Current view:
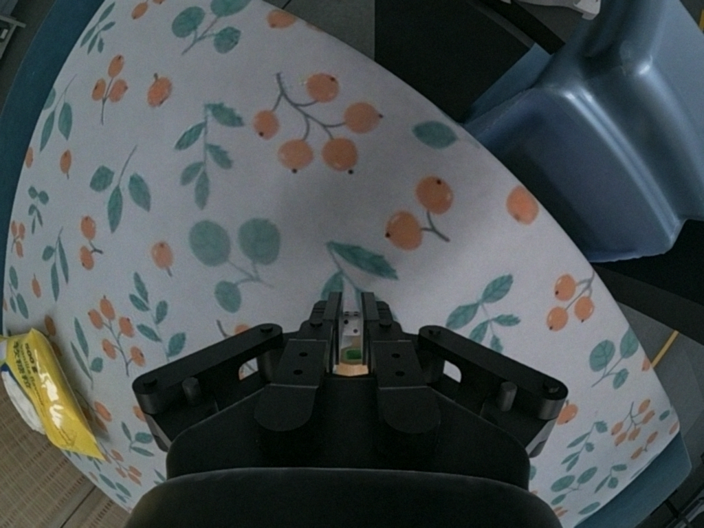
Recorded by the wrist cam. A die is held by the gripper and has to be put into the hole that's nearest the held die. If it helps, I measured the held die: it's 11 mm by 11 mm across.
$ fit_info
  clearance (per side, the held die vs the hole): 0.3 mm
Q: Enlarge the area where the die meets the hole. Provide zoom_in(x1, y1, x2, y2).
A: zoom_in(290, 310, 390, 410)
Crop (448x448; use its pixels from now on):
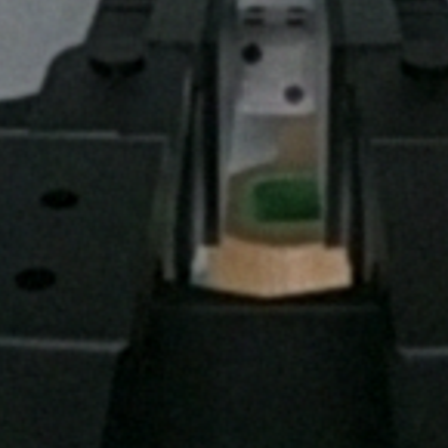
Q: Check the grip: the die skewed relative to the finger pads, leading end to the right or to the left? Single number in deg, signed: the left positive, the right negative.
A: 0
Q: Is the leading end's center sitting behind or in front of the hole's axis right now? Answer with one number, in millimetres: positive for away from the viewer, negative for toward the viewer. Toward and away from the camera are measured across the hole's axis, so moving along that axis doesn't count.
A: -5
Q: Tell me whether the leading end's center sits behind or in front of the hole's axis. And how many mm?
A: 5 mm in front
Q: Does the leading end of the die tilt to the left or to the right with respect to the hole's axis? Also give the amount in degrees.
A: 5° left
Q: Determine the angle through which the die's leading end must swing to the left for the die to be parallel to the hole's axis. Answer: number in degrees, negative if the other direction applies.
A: -5
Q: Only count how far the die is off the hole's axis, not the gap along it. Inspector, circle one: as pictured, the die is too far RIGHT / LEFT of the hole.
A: Left
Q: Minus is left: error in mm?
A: -2 mm
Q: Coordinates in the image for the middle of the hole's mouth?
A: (297, 199)
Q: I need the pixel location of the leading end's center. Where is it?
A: (274, 102)
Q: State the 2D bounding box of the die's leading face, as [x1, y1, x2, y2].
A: [227, 86, 319, 119]
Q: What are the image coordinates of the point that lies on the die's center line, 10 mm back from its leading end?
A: (275, 23)
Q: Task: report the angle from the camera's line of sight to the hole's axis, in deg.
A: 62
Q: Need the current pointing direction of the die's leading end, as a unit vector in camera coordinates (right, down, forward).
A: [-0.01, 0.99, 0.13]
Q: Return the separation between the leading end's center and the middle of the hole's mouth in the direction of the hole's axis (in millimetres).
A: 16
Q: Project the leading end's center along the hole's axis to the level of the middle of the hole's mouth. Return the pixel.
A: (284, 217)
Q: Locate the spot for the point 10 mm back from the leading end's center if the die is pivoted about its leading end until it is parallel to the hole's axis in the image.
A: (268, 25)
